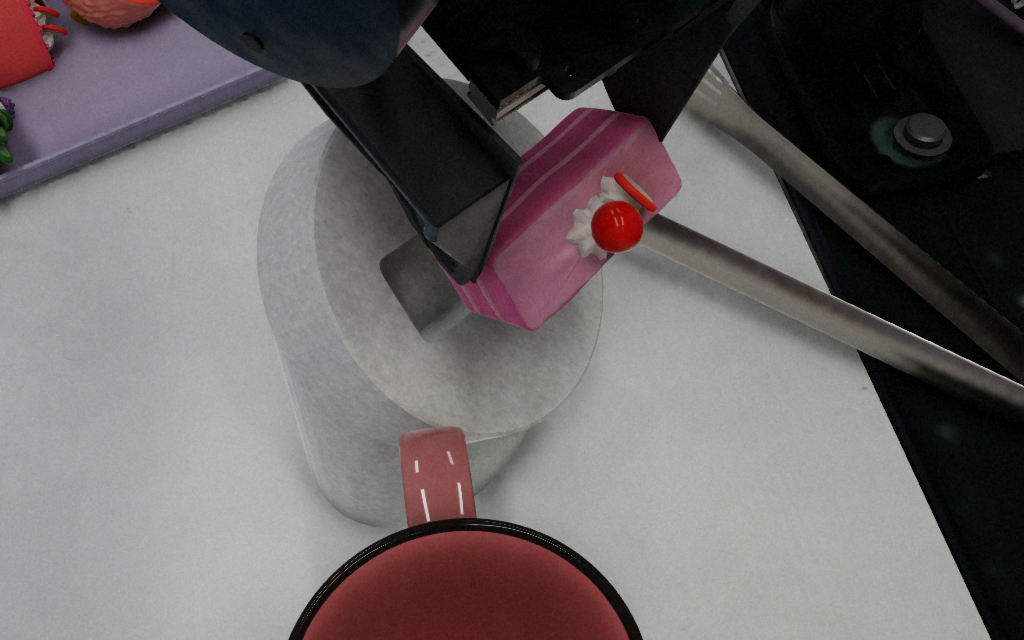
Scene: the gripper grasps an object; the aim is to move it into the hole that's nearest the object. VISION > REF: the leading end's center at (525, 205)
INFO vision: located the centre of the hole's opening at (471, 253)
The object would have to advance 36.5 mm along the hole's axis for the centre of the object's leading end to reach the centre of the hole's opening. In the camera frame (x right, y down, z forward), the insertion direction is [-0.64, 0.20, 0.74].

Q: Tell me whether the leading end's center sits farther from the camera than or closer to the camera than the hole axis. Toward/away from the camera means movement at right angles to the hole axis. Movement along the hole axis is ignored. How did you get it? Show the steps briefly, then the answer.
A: Leading end at (525, 205), hole at (471, 253)
Gap along the axis ≈ 36.5 mm
Pushed straight in, it lands at (451, 236)
Its miss has a component of 12.4 px closer to the camera
Scale that way ≈ 2.35 px/mm
Offset = 12.4 / 2.35 = 5.3 mm
So: closer
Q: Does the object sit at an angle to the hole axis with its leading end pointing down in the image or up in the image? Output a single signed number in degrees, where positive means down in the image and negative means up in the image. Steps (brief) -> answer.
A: Leading end at (525, 205)
30 mm back along its center line: (588, 215)
If it were straight, that would be at (595, 175)
The difference has a component of 34.1 px down in the image
At about 3.61 px/mm, that's 34.1 / 3.61 = 9.4 mm
Its back end leans asin(9.4 / 30) = 18° that way, so its leading end points up in the image
So: -18
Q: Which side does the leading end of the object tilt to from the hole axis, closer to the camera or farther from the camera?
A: farther
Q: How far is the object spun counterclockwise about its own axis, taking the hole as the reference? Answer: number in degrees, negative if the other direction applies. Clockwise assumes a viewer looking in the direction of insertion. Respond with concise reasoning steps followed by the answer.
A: Across its leading end, its midline runs from (446, 278) to (599, 136)
Matched to the hole, that would run from (437, 261) to (607, 153)
So it's rolled about 10° counterclockwise
So: +10
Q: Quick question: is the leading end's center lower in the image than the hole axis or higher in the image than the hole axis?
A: higher
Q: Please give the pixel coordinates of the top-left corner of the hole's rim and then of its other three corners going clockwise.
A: (375, 263), (509, 164), (554, 242), (428, 348)
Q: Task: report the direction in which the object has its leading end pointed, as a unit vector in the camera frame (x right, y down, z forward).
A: [-0.57, -0.17, 0.80]
